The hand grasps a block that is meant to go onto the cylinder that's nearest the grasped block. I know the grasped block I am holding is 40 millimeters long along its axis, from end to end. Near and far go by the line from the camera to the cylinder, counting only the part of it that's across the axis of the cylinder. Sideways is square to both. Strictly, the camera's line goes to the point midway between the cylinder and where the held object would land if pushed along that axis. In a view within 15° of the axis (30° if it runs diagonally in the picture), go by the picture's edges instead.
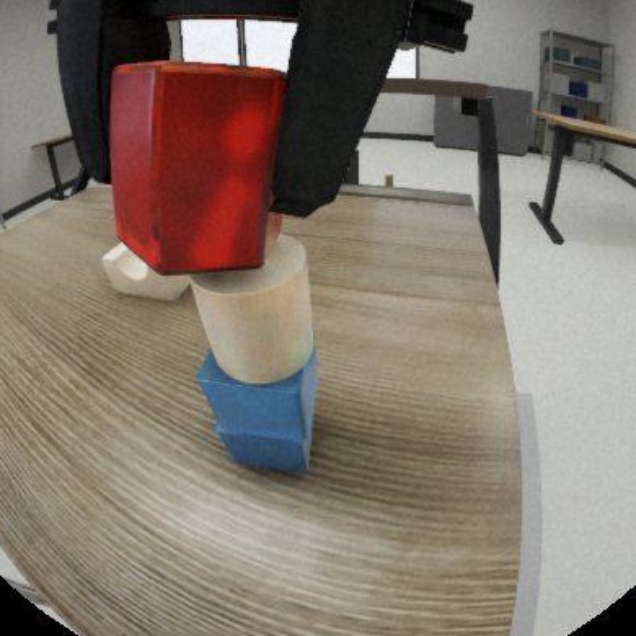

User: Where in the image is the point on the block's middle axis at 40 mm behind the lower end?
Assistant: (209, 67)
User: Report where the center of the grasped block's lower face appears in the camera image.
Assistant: (200, 237)
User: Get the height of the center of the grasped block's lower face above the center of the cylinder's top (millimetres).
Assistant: 4 mm
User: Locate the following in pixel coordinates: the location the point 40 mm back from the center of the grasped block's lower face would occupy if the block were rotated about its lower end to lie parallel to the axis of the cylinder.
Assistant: (174, 70)
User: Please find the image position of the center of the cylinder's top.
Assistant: (246, 257)
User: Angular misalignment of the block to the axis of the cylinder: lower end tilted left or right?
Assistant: left
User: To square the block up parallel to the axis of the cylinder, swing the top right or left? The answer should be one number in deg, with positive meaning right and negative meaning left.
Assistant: -11
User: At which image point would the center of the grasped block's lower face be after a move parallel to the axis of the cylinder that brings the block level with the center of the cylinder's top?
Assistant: (204, 252)
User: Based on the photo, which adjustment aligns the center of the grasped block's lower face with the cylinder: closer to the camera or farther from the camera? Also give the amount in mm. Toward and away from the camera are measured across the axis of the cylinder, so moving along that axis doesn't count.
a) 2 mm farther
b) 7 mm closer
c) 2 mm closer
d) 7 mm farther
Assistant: b
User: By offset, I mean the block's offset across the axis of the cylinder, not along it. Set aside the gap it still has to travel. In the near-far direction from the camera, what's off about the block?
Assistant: It's too far from the camera.
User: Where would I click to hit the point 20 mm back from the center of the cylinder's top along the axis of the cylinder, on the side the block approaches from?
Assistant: (233, 175)
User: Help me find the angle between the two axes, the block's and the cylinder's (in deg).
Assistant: 11 deg
